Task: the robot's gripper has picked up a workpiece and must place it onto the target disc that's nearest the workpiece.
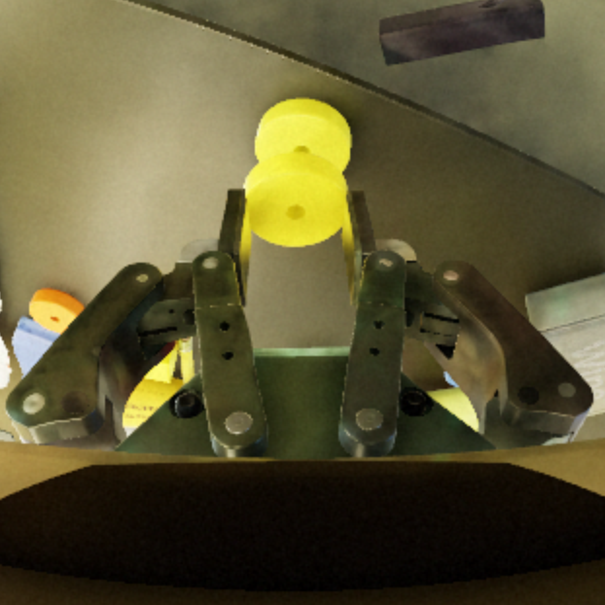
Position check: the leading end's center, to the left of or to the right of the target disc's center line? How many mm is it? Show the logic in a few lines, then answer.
Leading end at (295, 190), target disc at (302, 152)
Gap along the axis ≈ 20.8 mm
Pushed straight on, it lands at (300, 152)
Its miss has a component of 1.2 px to the left
Scale that way ≈ 2.65 px/mm
Offset = 1.2 / 2.65 = 0.5 mm
So: Left, 0.5 mm
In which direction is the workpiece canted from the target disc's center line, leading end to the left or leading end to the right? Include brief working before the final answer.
Leading end at (295, 190)
10 mm back along its center line: (295, 210)
If it were straight, that would be at (292, 210)
The difference has a component of 3.4 px to the right
At about 2.95 px/mm, that's 3.4 / 2.95 = 1.2 mm
Its rear end leans asin(1.2 / 10) = 7° that way, so its leading end points to the left
So: Left
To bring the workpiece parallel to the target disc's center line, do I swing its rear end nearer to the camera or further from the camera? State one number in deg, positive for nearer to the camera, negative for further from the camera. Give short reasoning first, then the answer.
Leading end at (295, 190)
10 mm back along its center line: (295, 210)
If it were straight, that would be at (292, 210)
The difference has a component of 0.6 px nearer to the camera
At about 2.05 px/mm, that's 0.6 / 2.05 = 0.3 mm
Its rear end leans asin(0.3 / 10) = 2° that way, so its leading end points further from the camera
So: -2
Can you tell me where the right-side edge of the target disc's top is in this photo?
(349, 159)
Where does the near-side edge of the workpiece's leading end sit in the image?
(300, 150)
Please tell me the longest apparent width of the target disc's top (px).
95 px
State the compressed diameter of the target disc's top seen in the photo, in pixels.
73 px
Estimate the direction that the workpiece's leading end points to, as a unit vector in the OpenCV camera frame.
[-0.07, -0.74, 0.67]
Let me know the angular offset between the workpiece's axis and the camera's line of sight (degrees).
43°
